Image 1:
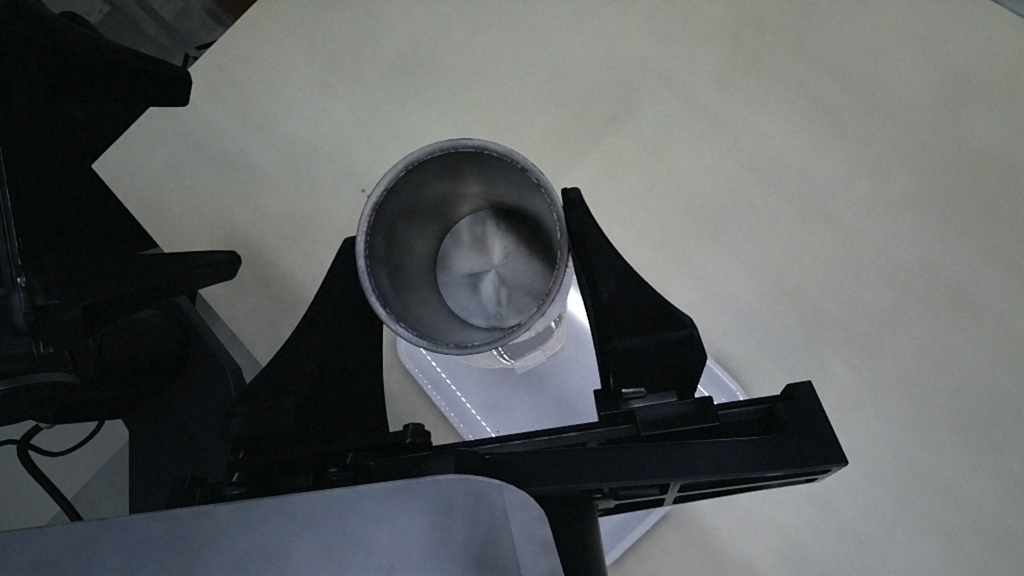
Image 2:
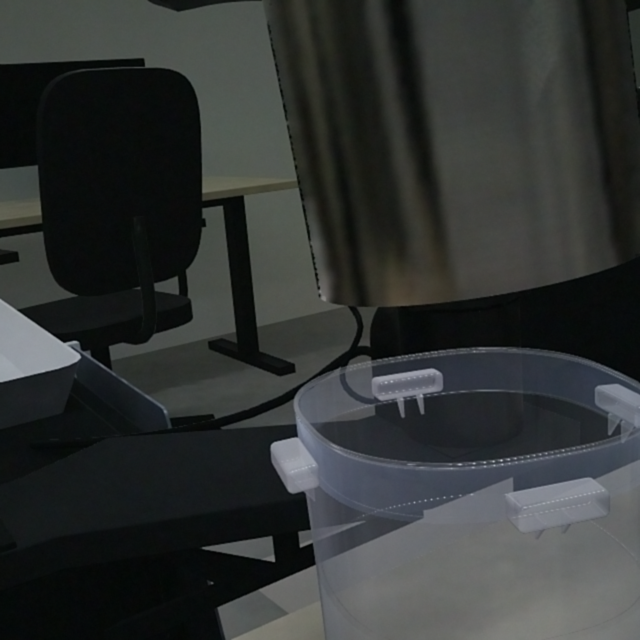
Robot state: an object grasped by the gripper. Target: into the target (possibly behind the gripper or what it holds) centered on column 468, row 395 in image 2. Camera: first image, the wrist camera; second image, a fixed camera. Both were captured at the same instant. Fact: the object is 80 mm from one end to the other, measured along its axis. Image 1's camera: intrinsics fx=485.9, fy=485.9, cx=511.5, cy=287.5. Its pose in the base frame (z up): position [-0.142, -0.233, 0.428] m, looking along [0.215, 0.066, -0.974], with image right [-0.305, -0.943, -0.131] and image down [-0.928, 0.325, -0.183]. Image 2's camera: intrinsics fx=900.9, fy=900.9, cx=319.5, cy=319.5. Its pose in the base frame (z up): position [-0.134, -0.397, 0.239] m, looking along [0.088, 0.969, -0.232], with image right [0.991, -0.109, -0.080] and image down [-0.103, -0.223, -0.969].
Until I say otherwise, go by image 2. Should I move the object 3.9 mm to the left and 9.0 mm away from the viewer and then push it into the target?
No. Tilt the object's top 6 degrees to the right, pivoting on its lower end. Then make that move, and guide it straight in.
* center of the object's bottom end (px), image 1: (499, 271)
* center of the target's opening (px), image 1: (492, 292)
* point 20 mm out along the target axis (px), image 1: (486, 285)
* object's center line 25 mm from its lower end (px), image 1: (490, 265)
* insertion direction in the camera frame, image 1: [0.13, 0.18, 0.97]
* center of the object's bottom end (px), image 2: (480, 263)
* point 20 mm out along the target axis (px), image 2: (464, 310)
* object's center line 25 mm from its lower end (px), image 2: (462, 144)
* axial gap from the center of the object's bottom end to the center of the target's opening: 32.0 mm
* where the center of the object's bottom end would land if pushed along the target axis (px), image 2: (486, 408)
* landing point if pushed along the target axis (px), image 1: (509, 284)
